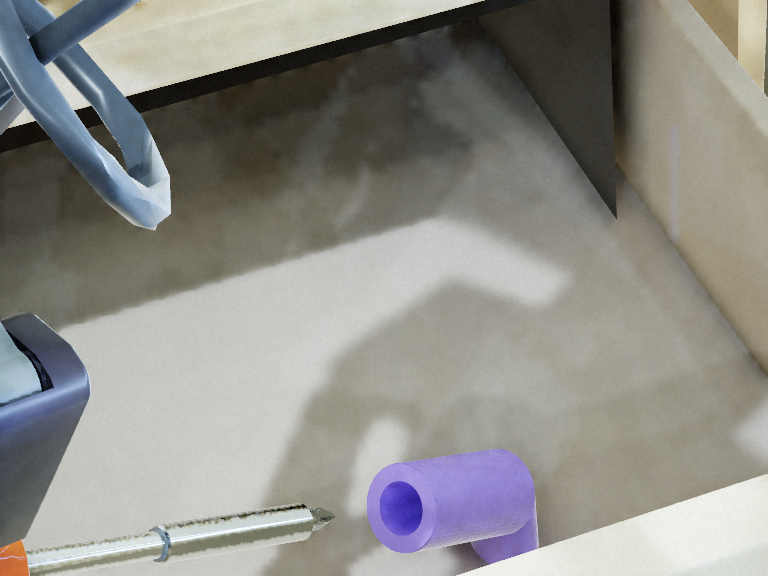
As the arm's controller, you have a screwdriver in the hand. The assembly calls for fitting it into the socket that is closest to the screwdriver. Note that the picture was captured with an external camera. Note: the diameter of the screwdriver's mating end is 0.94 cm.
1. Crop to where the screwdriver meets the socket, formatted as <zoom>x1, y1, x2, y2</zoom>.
<zoom>180, 296, 460, 576</zoom>
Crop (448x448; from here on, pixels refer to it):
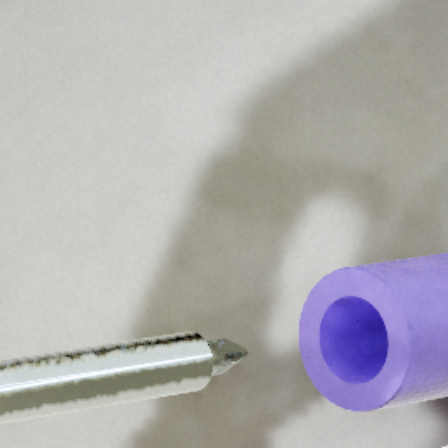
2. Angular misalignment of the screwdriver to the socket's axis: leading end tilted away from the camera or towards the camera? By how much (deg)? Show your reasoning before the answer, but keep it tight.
Leading end at (246, 352)
30 mm back along its center line: (104, 375)
If it were straight, that would be at (119, 373)
The difference has a component of 16.2 px away from the camera
At about 4.74 px/mm, that's 16.2 / 4.74 = 3.4 mm
Its rear end leans asin(3.4 / 30) = 7° that way, so its leading end points towards the camera
=> towards, 7°
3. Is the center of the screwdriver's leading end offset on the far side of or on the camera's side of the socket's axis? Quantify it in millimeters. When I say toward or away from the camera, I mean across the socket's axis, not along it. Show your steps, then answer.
Leading end at (246, 352), socket at (353, 340)
Gap along the axis ≈ 29.2 mm
Pushed straight in, it lands at (359, 333)
Its miss has a component of 7.5 px towards the camera
Scale that way ≈ 4.64 px/mm
Offset = 7.5 / 4.64 = 1.6 mm
=> camera's side, 1.6 mm
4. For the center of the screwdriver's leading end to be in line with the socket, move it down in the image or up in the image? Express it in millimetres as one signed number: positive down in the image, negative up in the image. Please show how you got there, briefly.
Leading end at (246, 352), socket at (353, 340)
Gap along the axis ≈ 29.2 mm
Pushed straight in, it lands at (359, 333)
Its miss has a component of 5.5 px up in the image
Scale that way ≈ 6.02 px/mm
Offset = 5.5 / 6.02 = 0.9 mm
=> 0.9
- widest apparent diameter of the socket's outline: 89 px
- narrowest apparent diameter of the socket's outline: 68 px
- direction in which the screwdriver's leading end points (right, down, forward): [0.71, -0.05, 0.70]
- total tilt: 7°
